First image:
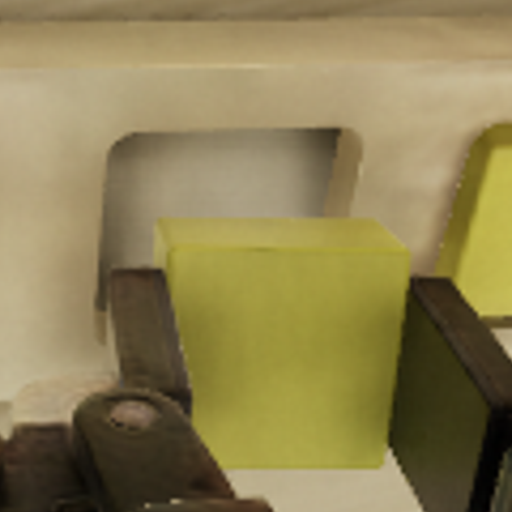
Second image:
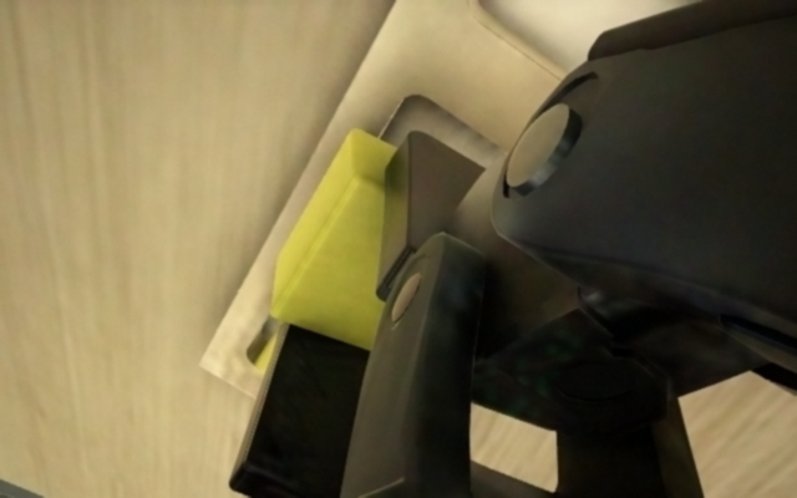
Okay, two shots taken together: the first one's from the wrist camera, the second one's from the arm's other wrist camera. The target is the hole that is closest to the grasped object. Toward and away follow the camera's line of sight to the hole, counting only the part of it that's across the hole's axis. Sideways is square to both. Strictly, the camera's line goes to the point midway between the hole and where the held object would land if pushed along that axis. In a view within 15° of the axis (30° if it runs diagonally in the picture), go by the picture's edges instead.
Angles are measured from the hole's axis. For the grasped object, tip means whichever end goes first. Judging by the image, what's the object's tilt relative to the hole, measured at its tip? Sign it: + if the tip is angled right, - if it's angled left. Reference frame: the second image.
-19°

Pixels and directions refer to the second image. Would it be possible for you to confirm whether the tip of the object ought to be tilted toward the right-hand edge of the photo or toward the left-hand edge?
It ought to be tilted toward the right-hand edge.

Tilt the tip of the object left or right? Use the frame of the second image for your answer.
Right

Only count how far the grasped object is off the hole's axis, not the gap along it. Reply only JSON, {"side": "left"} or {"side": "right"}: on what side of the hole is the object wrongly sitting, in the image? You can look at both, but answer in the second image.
{"side": "left"}

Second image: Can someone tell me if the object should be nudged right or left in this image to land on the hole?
It should be nudged right.

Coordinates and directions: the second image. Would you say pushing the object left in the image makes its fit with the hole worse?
Yes
